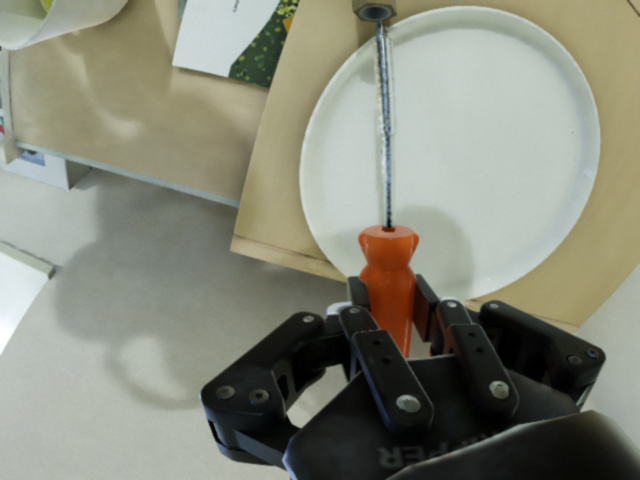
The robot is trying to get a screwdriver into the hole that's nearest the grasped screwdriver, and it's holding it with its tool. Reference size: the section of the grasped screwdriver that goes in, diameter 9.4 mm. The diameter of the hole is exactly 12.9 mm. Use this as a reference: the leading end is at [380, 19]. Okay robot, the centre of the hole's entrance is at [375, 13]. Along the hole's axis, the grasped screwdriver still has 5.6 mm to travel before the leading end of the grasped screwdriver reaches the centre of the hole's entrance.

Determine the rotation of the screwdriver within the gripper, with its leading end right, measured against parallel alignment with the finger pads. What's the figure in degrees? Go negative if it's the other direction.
-1.5
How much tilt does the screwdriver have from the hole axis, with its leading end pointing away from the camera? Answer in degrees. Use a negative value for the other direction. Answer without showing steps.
-5.8
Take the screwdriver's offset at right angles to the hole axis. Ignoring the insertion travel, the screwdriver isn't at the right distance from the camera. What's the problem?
It's too close to the camera.
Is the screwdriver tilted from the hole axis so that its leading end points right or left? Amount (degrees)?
Left, 0.4°
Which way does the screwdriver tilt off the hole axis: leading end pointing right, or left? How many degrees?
Left, 0.4°
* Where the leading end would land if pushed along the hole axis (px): [379, 10]
